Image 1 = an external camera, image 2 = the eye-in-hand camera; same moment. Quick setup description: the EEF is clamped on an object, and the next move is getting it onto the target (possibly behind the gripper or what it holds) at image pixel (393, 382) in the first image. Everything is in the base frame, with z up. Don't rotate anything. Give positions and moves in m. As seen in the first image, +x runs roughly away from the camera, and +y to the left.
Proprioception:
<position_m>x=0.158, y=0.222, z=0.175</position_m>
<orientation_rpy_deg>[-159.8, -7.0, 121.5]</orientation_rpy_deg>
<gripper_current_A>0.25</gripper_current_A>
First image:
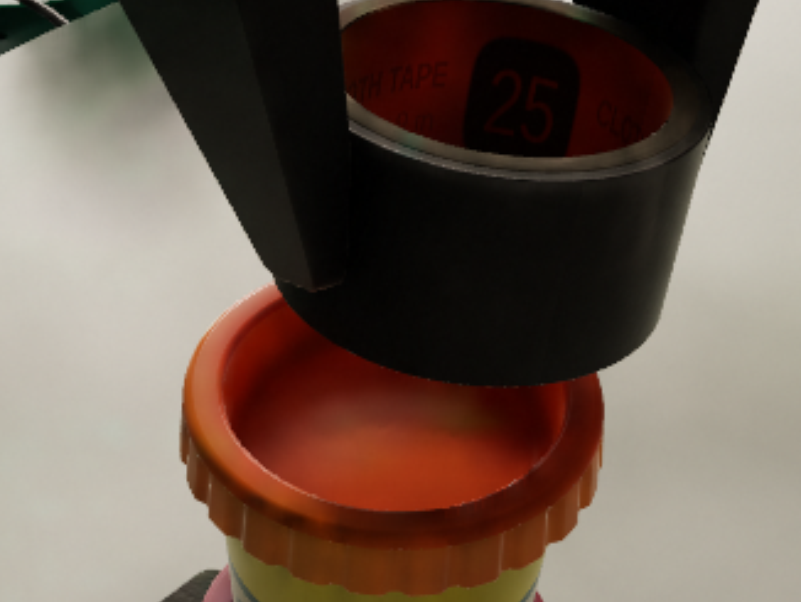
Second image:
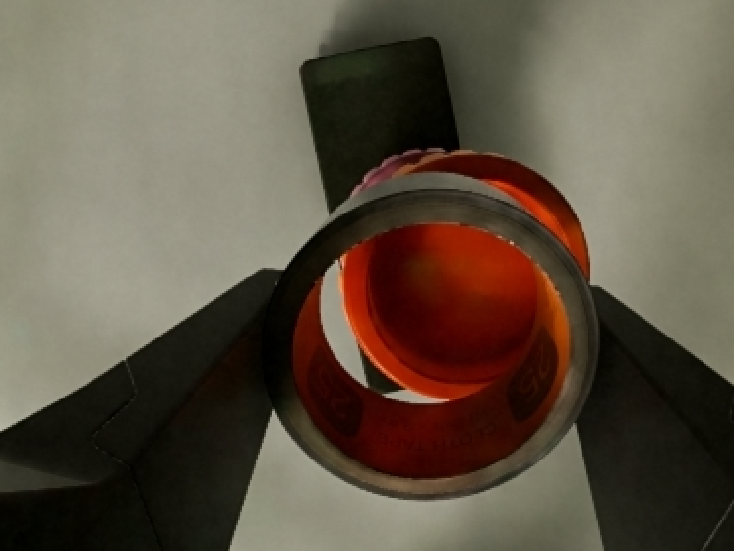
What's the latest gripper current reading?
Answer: 0.25 A
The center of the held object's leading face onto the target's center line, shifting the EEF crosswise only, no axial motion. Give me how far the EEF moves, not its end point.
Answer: x=-0.006, y=0.008, z=0.000
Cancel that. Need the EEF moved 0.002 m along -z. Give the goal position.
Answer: x=0.158, y=0.222, z=0.173
